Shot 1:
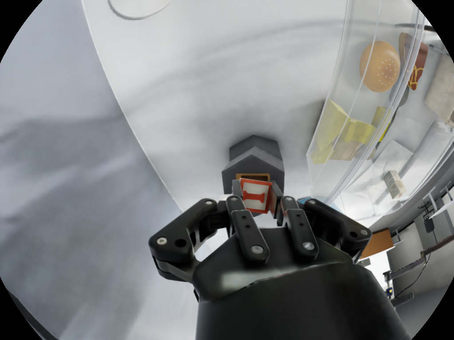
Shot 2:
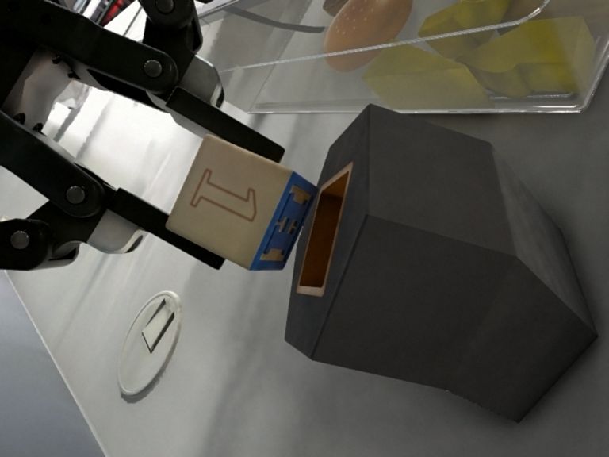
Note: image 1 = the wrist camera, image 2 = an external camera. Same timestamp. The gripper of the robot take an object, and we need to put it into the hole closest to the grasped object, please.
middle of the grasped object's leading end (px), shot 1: [251, 193]
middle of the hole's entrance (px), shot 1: [253, 188]
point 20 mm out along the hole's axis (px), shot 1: [250, 197]
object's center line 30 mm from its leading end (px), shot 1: [254, 195]
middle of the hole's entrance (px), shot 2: [321, 233]
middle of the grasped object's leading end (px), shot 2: [288, 226]
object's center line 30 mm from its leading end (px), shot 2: [208, 189]
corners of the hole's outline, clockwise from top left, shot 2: [321, 191], [349, 168], [322, 287], [298, 286]
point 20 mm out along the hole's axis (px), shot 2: [259, 216]
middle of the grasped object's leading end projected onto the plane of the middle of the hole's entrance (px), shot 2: [321, 234]
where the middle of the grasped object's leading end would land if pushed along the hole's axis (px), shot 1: [252, 188]
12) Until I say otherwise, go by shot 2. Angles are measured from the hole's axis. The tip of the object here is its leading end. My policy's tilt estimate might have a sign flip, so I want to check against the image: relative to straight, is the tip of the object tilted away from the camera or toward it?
The tip is tilted toward the camera.
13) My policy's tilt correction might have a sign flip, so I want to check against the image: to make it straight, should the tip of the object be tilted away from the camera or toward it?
The tip should be tilted away from the camera.
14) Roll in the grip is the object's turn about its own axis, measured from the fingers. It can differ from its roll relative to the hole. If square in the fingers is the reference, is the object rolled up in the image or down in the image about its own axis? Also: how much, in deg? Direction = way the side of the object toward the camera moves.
down, 7.1°
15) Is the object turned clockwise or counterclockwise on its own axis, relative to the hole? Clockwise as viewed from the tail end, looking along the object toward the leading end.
clockwise
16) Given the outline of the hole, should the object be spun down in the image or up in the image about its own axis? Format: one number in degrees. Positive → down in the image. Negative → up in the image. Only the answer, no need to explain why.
-10.3
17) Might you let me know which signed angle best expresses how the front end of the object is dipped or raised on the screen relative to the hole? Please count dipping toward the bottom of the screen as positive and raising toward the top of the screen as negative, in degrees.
+9.1°
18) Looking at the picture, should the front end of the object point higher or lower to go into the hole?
higher
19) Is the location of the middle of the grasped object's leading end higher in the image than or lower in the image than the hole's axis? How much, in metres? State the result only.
lower, 0.0005 m
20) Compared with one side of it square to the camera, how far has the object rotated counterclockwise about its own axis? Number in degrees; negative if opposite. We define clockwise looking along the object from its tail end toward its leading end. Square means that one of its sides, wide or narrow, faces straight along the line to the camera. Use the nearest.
-1.9
